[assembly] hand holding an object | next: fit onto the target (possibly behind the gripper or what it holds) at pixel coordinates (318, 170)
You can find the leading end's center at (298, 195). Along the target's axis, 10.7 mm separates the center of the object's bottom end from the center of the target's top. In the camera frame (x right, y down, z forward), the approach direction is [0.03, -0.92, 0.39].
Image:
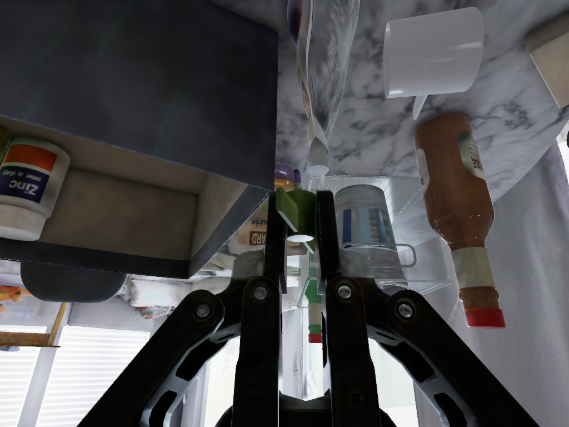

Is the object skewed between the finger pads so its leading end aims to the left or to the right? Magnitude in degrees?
0°
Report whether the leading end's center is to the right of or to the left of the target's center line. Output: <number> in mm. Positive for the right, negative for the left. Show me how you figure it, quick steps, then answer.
Leading end at (298, 195), target at (318, 170)
Gap along the axis ≈ 10.7 mm
Pushed straight on, it lands at (299, 174)
Its miss has a component of 19.1 px to the left
Scale that way ≈ 2.17 px/mm
Offset = 19.1 / 2.17 = 8.8 mm
Answer: -8.8
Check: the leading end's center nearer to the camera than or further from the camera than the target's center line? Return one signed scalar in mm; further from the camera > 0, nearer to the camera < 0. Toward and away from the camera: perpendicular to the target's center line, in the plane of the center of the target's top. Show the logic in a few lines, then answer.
Leading end at (298, 195), target at (318, 170)
Gap along the axis ≈ 10.7 mm
Pushed straight on, it lands at (299, 174)
Its miss has a component of 3.8 px further from the camera
Scale that way ≈ 1.1 px/mm
Offset = 3.8 / 1.1 = 3.5 mm
Answer: 3.5
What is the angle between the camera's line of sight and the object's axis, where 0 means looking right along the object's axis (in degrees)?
66°
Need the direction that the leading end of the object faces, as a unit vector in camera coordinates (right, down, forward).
[0.01, -0.93, 0.36]
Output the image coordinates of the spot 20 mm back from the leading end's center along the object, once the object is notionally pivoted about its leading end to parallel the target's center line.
(298, 237)
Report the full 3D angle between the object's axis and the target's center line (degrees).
2°
